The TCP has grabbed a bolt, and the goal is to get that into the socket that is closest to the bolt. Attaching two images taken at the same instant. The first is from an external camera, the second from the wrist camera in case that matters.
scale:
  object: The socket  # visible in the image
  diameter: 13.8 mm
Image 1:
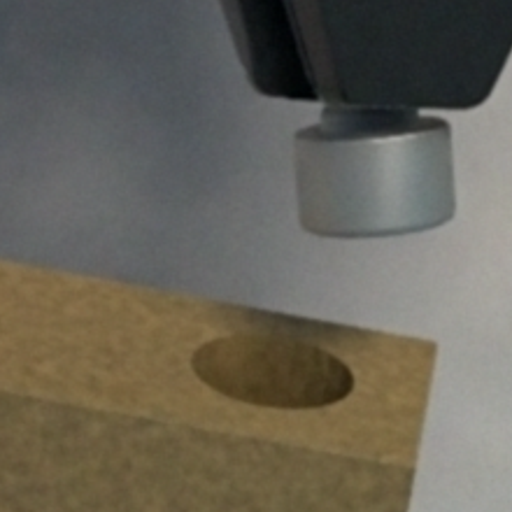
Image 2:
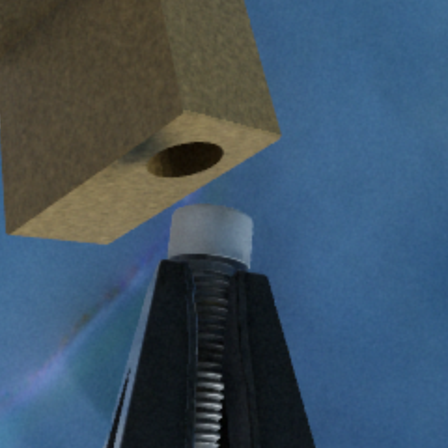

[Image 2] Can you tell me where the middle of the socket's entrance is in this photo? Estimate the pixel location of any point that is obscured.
(185, 160)
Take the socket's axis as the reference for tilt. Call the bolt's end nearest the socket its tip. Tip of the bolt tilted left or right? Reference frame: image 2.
Right
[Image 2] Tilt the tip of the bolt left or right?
Left
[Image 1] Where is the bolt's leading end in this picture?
(378, 224)
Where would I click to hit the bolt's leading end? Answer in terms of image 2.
(213, 215)
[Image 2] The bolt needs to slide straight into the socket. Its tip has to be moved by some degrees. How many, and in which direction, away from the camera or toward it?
3 degrees, away from the camera.
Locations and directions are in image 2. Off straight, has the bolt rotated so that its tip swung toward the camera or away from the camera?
Toward the camera
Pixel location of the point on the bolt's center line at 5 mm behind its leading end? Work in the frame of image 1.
(373, 163)
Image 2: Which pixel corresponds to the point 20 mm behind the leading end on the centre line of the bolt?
(200, 348)
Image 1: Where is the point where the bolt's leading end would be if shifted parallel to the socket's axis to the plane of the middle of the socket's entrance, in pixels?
(353, 369)
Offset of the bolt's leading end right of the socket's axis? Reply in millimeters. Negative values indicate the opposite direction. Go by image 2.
2.7
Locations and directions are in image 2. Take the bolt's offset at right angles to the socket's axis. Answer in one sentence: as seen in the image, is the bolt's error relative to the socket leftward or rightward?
Its error is rightward.
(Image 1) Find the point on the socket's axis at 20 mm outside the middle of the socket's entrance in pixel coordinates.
(306, 144)
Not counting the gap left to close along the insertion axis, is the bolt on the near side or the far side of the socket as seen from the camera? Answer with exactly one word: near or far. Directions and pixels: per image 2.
near
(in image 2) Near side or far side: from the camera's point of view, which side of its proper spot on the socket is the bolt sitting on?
Near side
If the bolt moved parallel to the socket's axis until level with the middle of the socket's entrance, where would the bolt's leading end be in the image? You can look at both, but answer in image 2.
(197, 141)
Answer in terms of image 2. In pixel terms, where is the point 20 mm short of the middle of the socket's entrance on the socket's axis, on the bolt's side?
(207, 272)
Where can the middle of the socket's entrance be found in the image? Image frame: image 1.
(273, 370)
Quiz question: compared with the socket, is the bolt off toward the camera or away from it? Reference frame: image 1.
Away from it
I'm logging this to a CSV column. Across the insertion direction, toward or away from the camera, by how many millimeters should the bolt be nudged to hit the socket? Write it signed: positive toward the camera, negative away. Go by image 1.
2.7
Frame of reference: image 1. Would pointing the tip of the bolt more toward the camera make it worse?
Yes
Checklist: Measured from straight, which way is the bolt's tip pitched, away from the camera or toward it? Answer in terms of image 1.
The tip is pitched 11° toward the camera.
